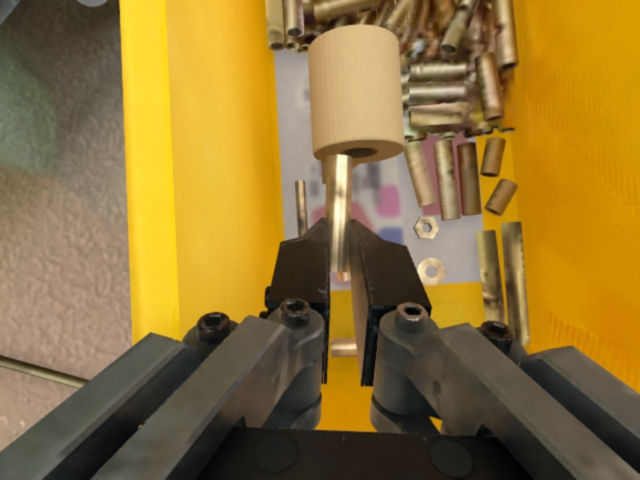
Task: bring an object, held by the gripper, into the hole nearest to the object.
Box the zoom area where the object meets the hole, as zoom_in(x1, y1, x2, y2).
zoom_in(250, 100, 400, 250)
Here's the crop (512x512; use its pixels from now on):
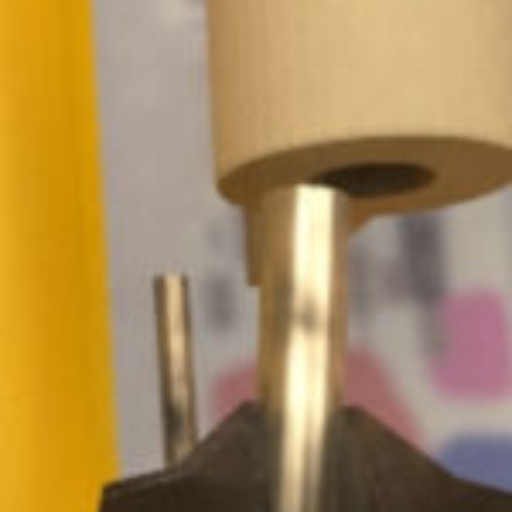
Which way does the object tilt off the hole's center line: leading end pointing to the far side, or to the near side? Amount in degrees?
Far side, 1 degree
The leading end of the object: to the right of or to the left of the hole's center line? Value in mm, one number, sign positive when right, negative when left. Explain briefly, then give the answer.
Leading end at [306, 198], hole at [370, 181]
Gap along the axis ≈ 2.4 mm
Pushed straight in, it lands at [305, 173]
Its miss has a component of 65.0 px left
Scale that way ≈ 10.33 px/mm
Offset = 65.0 / 10.33 = 6.3 mm
So: -6.3
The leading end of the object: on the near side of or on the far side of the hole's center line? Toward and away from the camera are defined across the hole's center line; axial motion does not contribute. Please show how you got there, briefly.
Leading end at [306, 198], hole at [370, 181]
Gap along the axis ≈ 2.4 mm
Pushed straight in, it lands at [305, 173]
Its miss has a component of 12.9 px to the near side
Scale that way ≈ 2.73 px/mm
Offset = 12.9 / 2.73 = 4.7 mm
So: Near side
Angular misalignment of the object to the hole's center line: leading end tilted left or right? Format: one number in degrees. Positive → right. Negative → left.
5
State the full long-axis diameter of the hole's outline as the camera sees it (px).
135 px
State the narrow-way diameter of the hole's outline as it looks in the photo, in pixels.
35 px
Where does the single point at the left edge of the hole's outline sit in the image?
[303, 186]
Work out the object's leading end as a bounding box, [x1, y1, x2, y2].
[262, 185, 350, 209]
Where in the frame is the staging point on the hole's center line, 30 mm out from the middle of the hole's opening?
[387, 484]
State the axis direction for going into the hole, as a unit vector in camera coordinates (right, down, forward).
[-0.05, -1.00, 0.05]
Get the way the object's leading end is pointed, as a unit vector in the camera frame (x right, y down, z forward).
[0.03, -1.00, 0.06]
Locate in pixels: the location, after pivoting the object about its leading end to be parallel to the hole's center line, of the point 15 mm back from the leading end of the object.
[314, 353]
